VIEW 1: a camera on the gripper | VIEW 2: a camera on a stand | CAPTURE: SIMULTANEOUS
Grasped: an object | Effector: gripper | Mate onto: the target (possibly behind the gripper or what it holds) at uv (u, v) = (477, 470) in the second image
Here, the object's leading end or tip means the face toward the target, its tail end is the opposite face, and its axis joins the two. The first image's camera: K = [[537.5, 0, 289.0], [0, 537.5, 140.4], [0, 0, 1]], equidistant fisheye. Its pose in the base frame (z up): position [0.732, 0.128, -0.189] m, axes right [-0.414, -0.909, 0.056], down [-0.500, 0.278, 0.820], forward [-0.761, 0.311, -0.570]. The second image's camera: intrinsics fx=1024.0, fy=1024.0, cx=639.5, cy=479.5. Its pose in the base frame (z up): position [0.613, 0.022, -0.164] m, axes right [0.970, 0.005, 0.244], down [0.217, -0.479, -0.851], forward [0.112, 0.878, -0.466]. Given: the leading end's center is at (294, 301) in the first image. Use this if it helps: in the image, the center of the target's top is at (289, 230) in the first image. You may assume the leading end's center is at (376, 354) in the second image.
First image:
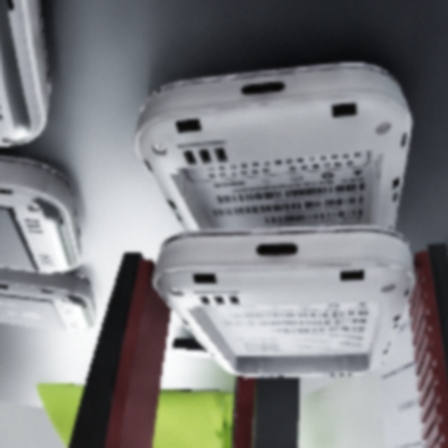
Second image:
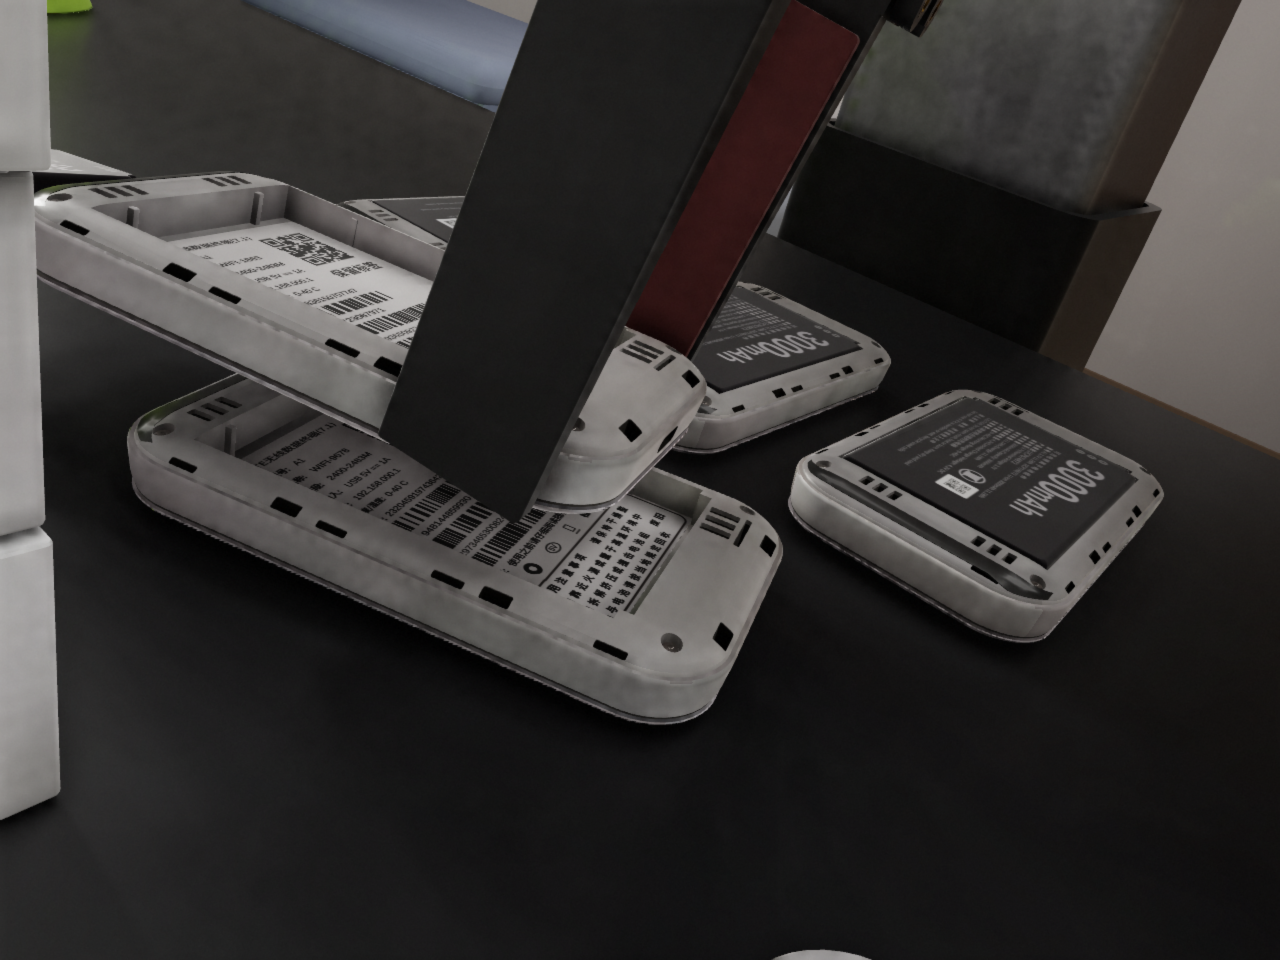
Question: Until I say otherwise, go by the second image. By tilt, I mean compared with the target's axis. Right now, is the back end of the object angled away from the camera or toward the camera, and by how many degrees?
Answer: Away from the camera, 2 degrees
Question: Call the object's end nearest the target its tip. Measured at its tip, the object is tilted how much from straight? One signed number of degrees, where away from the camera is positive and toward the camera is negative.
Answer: -2°
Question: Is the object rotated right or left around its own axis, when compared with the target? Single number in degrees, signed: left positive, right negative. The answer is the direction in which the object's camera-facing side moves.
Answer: +1
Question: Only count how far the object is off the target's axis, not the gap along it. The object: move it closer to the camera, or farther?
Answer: Closer
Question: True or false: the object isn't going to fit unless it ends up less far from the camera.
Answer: True
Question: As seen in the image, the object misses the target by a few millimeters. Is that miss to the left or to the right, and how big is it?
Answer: To the left, 20.5 mm
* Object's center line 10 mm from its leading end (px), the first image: (294, 331)
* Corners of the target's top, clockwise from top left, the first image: (131, 136), (406, 108), (378, 281), (225, 294)
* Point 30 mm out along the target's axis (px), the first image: (295, 333)
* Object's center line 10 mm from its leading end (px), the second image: (387, 301)
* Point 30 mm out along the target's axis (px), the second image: (508, 314)
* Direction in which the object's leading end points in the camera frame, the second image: [-0.30, 0.86, 0.42]
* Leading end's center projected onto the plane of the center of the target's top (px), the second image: (367, 422)
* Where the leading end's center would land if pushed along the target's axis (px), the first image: (291, 261)
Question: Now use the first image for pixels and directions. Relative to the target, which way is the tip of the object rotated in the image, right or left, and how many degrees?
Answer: Right, 3 degrees
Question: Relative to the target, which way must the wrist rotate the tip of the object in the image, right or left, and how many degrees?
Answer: Left, 3 degrees
